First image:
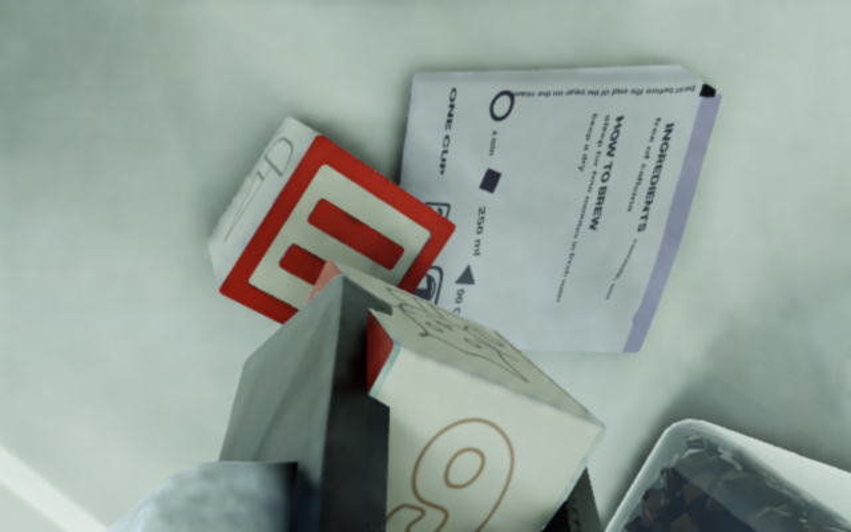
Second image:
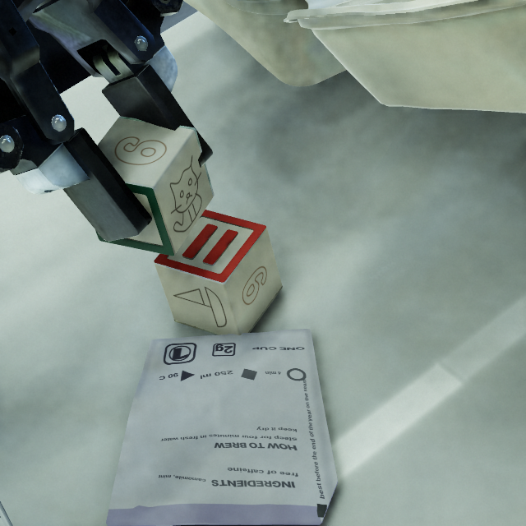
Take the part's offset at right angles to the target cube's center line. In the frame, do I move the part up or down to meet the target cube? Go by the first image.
up
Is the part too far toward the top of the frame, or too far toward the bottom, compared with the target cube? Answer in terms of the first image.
Too far toward the bottom
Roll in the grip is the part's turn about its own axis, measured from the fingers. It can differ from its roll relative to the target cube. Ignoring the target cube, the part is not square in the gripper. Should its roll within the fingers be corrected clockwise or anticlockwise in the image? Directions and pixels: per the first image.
Clockwise
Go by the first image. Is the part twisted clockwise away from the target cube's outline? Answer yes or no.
No
